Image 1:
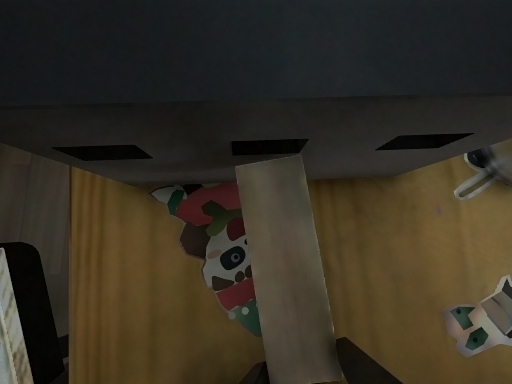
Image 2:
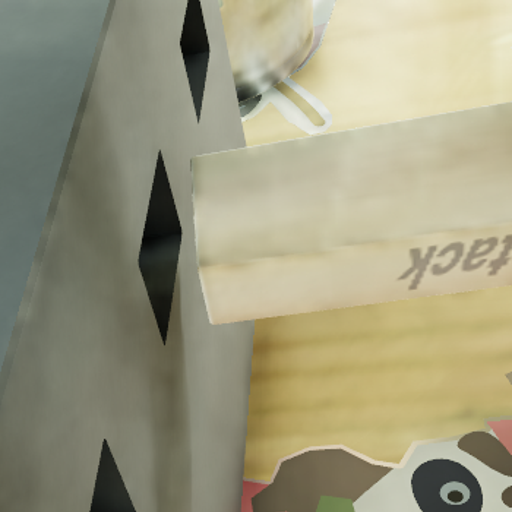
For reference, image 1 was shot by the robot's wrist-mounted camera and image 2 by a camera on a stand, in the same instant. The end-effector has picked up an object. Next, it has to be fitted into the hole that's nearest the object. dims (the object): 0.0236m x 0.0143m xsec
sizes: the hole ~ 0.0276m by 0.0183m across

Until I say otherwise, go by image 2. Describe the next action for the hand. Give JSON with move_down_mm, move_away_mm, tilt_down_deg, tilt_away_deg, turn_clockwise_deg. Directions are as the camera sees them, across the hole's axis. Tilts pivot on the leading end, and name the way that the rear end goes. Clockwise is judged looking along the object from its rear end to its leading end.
{"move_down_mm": 0.2, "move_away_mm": 0.1, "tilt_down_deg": 3, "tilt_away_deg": -7, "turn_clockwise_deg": 7}

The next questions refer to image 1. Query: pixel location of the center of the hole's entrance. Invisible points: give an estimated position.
(267, 147)

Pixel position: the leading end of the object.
(268, 163)

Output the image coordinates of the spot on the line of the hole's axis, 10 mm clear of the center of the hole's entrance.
(268, 173)

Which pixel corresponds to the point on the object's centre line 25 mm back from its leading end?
(280, 230)

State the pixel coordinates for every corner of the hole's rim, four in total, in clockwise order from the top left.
(228, 141), (309, 138), (298, 153), (232, 155)

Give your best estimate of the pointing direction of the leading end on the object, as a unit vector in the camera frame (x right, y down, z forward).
[-0.16, -0.98, 0.08]

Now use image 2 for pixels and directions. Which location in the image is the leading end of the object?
(199, 240)

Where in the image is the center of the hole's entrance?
(162, 245)

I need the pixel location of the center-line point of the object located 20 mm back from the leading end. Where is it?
(331, 220)

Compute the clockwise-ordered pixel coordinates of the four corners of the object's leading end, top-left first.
(189, 155), (202, 216), (210, 326), (196, 267)

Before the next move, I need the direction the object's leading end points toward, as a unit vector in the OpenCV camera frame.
[-0.96, 0.13, 0.24]

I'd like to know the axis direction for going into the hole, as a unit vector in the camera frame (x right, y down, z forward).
[-0.94, 0.06, 0.35]

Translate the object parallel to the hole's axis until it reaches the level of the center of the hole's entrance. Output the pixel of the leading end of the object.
(161, 244)

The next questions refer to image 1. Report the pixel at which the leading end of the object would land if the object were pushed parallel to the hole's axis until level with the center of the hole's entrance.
(267, 147)

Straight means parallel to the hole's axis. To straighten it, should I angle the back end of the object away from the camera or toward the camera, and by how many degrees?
Toward the camera, 3 degrees

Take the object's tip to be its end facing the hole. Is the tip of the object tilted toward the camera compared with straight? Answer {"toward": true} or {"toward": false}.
{"toward": true}
